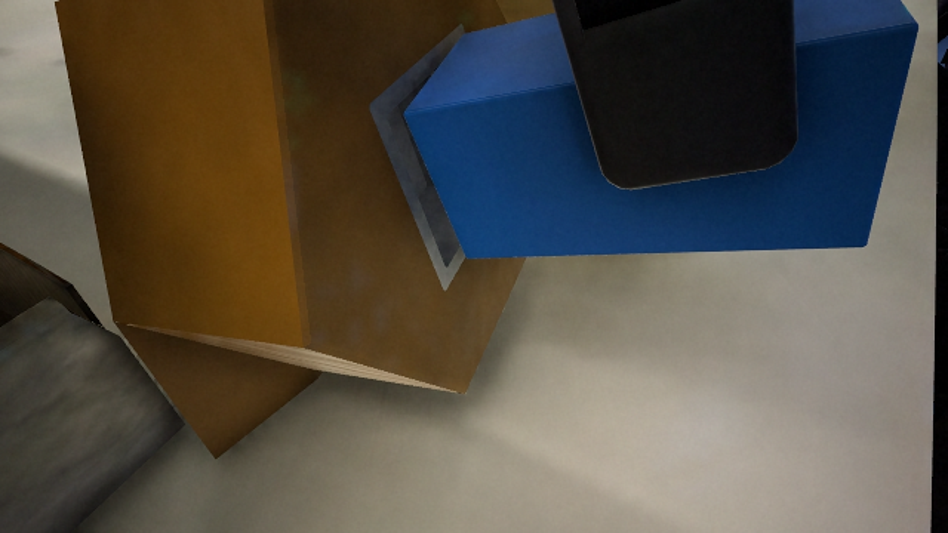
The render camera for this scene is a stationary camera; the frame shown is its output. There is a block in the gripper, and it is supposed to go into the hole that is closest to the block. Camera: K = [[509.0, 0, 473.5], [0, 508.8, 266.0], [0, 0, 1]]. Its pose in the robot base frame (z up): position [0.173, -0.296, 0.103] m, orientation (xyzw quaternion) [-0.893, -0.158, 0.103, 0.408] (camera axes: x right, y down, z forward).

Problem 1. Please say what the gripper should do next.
Tilt the block's rear end 3 degrees down in the image, pivoting on its leading end. Turn it 4 degrees clockwise, as seen from its rear end. Move the block 1.6 mm down in the image and 3.9 mm away from the camera. Then slide it straight in.
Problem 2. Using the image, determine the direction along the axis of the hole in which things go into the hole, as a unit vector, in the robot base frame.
[-0.98, 0.00, -0.21]
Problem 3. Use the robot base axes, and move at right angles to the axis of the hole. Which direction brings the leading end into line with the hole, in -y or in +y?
+y
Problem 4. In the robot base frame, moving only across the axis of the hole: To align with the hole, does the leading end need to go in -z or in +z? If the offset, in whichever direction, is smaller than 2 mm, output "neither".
-z
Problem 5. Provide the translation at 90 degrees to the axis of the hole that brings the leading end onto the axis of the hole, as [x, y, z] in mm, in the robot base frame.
[0.6, 2.9, -3.0]
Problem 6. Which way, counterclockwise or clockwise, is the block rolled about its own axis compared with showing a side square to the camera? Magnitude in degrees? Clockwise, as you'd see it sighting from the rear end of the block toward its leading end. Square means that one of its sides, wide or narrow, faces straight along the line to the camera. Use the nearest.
Counterclockwise, 29 degrees
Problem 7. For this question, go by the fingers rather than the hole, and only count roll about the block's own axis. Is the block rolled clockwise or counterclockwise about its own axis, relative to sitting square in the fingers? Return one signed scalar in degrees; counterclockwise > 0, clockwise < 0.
3
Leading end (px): (463, 146)
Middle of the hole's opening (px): (453, 155)
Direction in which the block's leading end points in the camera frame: [-0.91, 0.02, 0.42]
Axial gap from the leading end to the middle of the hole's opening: 4.4 mm
